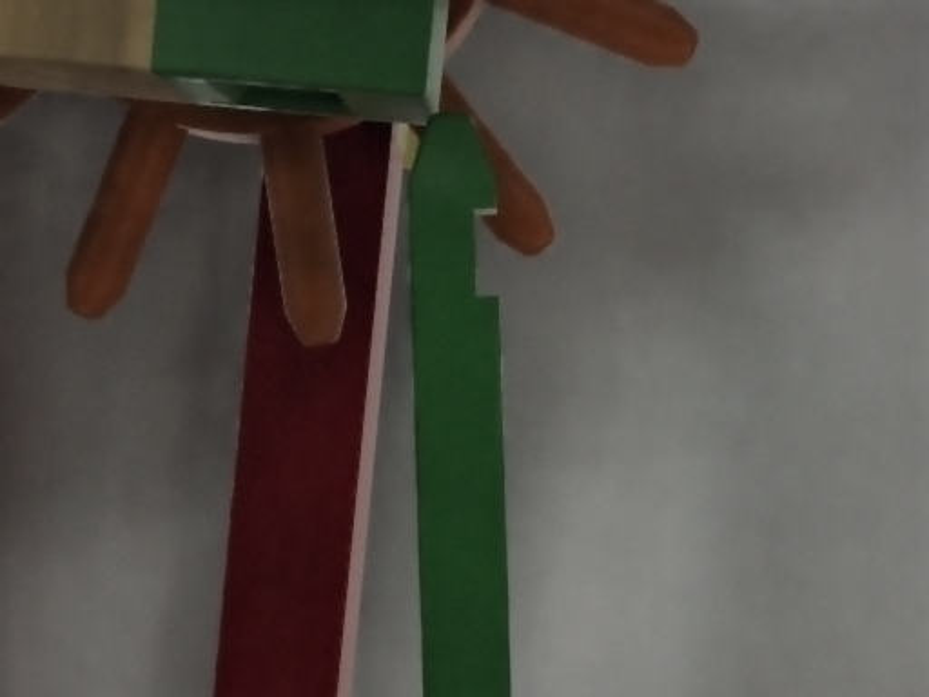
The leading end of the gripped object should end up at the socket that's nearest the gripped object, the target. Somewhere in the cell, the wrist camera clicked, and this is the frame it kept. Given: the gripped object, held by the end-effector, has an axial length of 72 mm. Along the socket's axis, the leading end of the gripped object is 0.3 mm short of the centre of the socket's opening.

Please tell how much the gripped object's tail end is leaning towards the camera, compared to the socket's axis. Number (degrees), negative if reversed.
1

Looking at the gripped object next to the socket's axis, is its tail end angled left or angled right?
right

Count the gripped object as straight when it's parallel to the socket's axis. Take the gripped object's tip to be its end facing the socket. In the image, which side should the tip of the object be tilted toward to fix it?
Right

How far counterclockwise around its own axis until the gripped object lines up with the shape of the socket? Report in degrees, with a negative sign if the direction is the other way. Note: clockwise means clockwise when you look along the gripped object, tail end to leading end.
1

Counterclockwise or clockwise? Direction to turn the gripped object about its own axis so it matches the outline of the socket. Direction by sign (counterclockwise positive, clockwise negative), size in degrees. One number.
1

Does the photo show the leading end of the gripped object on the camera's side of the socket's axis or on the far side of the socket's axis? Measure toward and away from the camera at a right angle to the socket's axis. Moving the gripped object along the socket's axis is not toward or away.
camera's side
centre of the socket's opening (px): (283,97)
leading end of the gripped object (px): (449,113)
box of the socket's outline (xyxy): [218, 83, 343, 110]
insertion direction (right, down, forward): [0.10, -0.99, -0.05]
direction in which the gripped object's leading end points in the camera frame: [-0.03, -1.00, -0.04]
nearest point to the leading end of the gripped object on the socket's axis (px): (283,102)
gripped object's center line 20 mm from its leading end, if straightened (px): (417,462)
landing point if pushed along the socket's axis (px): (450,108)
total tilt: 7°
